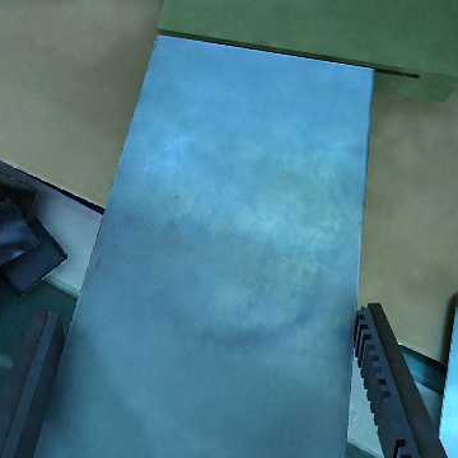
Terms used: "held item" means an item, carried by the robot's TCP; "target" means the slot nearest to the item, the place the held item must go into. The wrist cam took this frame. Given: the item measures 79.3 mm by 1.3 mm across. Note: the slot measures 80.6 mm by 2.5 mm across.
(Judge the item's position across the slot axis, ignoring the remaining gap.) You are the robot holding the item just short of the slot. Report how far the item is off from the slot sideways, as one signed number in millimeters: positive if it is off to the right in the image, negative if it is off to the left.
-16.6 mm

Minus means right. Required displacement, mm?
-16.6 mm

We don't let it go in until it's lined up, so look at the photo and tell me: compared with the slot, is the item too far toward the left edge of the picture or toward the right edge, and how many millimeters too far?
Toward the left edge, 16.6 mm

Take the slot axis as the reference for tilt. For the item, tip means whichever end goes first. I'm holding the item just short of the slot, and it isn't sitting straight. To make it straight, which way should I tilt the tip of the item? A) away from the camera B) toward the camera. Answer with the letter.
B

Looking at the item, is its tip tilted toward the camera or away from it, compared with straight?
away

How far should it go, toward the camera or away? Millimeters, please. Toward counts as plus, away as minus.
-4.6 mm
